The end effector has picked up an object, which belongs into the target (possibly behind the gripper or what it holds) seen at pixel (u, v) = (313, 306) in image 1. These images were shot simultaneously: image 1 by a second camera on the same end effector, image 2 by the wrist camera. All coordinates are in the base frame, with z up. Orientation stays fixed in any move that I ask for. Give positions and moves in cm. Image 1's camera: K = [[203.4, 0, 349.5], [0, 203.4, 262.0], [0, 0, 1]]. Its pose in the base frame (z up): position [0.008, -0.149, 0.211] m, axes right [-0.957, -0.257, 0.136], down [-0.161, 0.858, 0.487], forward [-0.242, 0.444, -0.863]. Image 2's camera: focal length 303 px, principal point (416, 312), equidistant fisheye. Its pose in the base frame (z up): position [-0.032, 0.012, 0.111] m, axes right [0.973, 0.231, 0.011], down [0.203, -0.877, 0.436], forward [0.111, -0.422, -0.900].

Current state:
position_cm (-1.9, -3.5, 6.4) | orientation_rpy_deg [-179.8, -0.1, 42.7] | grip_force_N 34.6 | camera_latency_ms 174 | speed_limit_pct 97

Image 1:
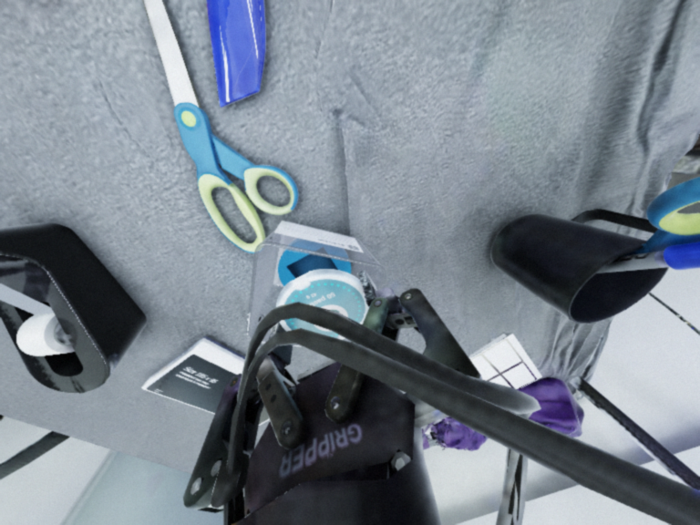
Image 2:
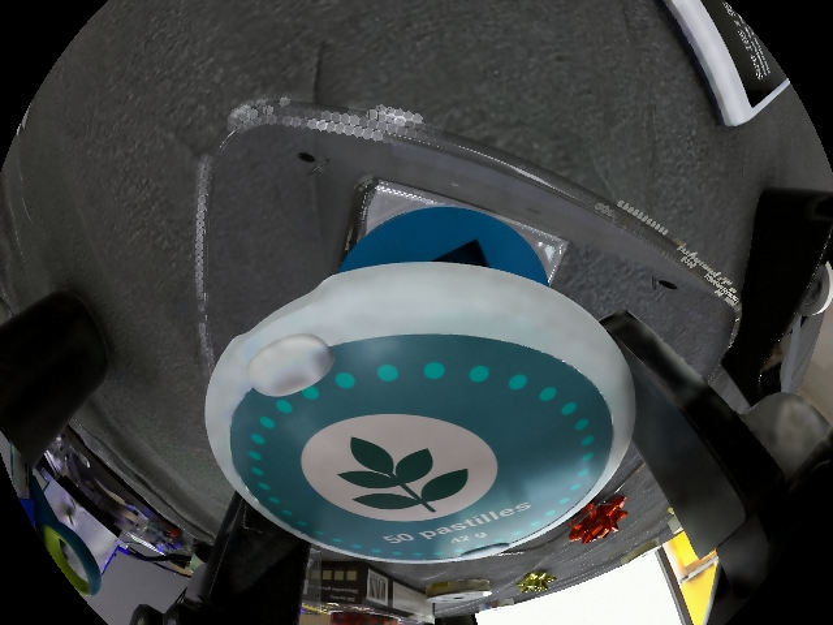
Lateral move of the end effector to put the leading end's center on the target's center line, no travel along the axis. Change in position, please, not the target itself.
(0.9, 0.1, 0.0)
